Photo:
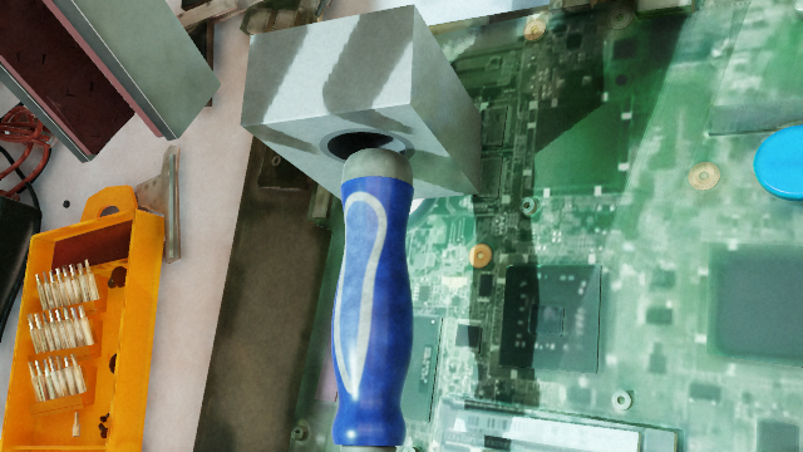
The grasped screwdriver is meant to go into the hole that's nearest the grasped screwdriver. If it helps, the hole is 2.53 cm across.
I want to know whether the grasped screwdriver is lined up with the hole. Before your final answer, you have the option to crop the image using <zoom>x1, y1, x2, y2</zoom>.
<zoom>220, 0, 580, 360</zoom>
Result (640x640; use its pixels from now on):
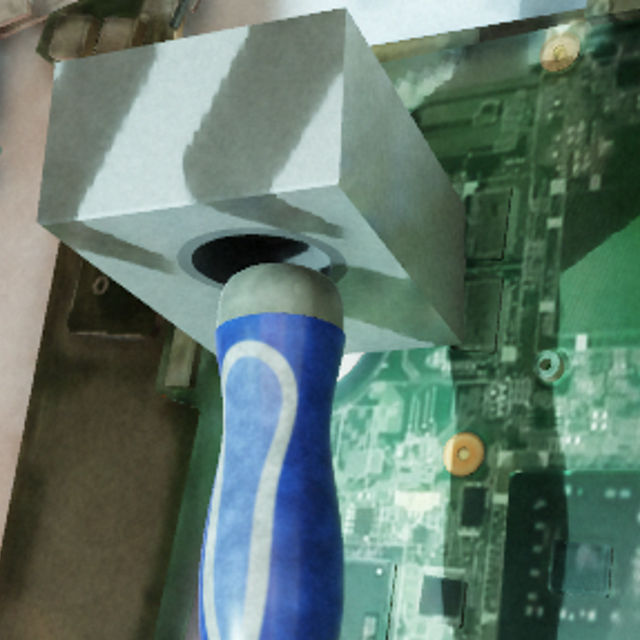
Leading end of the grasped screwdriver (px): [282, 273]
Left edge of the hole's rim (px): [191, 259]
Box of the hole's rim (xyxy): [191, 234, 333, 291]
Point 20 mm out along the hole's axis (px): [256, 370]
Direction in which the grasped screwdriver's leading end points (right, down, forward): [0.02, -0.95, 0.30]

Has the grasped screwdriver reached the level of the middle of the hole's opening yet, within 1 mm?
Yes
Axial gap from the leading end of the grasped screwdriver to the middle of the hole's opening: 0.0009 m
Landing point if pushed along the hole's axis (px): [282, 268]

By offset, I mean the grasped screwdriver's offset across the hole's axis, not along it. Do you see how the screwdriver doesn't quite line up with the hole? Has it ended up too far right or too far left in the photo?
It's ended up too far right.

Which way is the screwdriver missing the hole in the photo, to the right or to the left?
It's missing it to the right.

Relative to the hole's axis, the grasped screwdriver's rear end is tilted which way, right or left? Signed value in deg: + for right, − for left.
1

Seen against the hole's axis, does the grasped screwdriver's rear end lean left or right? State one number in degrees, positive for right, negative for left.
1
